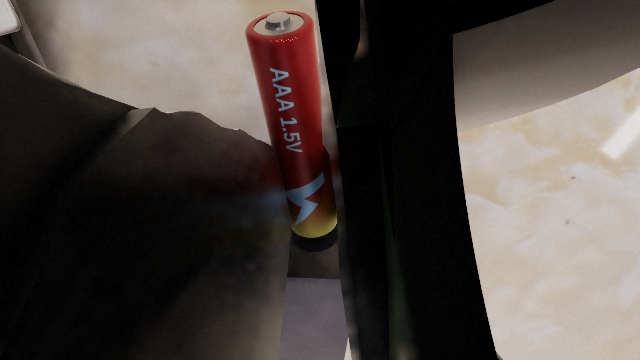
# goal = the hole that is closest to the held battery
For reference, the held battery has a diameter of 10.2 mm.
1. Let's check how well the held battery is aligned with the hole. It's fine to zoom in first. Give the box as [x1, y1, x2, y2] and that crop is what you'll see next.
[220, 40, 500, 320]
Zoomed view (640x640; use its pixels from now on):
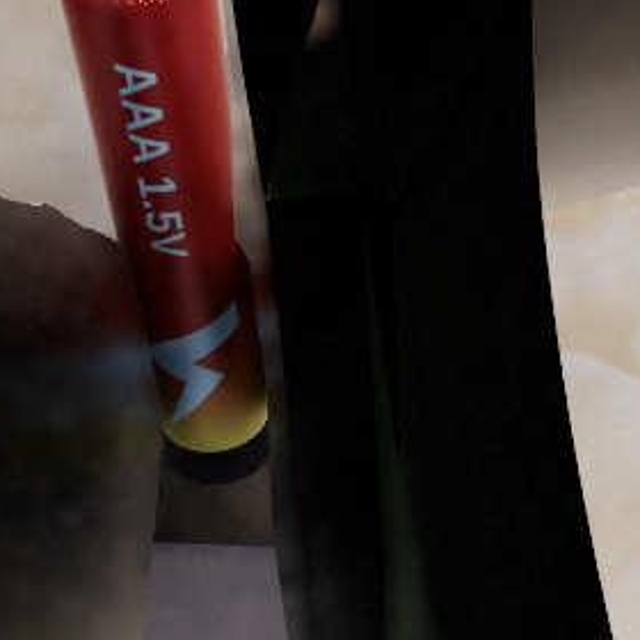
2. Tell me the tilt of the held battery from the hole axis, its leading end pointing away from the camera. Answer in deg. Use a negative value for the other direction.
-2
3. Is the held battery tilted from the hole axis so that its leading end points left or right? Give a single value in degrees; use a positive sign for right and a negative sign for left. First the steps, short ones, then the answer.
Leading end at (215, 413)
30 mm back along its center line: (166, 138)
If it were straight, that would be at (225, 145)
The difference has a component of 60.3 px left
At about 13.97 px/mm, that's 60.3 / 13.97 = 4.3 mm
Its tail end leans asin(4.3 / 30) = 8° that way, so its leading end points right
Answer: 8
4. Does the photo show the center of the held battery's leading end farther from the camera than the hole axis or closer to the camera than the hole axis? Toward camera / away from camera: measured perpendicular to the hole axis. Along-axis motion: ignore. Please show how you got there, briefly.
Leading end at (215, 413), hole at (213, 436)
Gap along the axis ≈ 5.7 mm
Pushed straight in, it lands at (213, 451)
Its miss has a component of 14.5 px closer to the camera
Scale that way ≈ 8.26 px/mm
Offset = 14.5 / 8.26 = 1.8 mm
Answer: Closer
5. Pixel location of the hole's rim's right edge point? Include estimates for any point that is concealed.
(272, 438)
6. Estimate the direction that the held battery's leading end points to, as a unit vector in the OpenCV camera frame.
[0.11, 0.72, 0.68]
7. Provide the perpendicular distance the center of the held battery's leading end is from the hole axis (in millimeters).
1.8
